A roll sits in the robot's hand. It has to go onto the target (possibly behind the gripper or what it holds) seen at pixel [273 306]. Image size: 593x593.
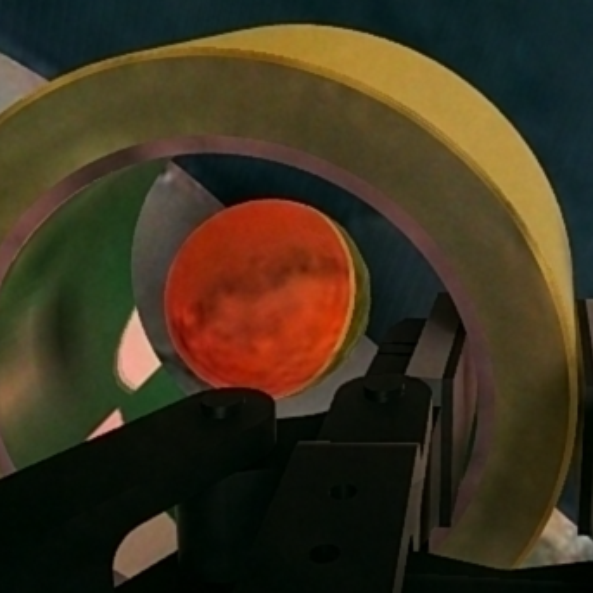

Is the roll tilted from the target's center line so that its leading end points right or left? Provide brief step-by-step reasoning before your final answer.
Leading end at (313, 286)
30 mm back along its center line: (267, 347)
If it were straight, that would be at (329, 297)
The difference has a component of 60.8 px left
At about 6.09 px/mm, that's 60.8 / 6.09 = 10.0 mm
Its back end leans asin(10.0 / 30) = 19° that way, so its leading end points right
Final answer: right

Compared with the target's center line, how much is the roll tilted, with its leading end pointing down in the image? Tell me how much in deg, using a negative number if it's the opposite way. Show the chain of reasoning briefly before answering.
Leading end at (313, 286)
30 mm back along its center line: (267, 347)
If it were straight, that would be at (329, 297)
The difference has a component of 50.3 px down in the image
At about 5.97 px/mm, that's 50.3 / 5.97 = 8.4 mm
Its back end leans asin(8.4 / 30) = 16° that way, so its leading end points up in the image
Final answer: -16

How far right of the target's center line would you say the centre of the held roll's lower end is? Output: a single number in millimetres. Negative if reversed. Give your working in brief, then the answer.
Leading end at (313, 286), target at (273, 306)
Gap along the axis ≈ 24.1 mm
Pushed straight on, it lands at (304, 279)
Its miss has a component of 30.0 px right
Scale that way ≈ 4.59 px/mm
Offset = 30.0 / 4.59 = 6.5 mm
Final answer: 6.5

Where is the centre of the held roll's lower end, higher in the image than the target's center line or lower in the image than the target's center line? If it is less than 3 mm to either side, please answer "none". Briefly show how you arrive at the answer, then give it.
Leading end at (313, 286), target at (273, 306)
Gap along the axis ≈ 24.1 mm
Pushed straight on, it lands at (304, 279)
Its miss has a component of 26.5 px up in the image
Scale that way ≈ 4.47 px/mm
Offset = 26.5 / 4.47 = 5.9 mm
Final answer: higher
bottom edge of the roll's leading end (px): (329, 515)
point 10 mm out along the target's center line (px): (276, 310)
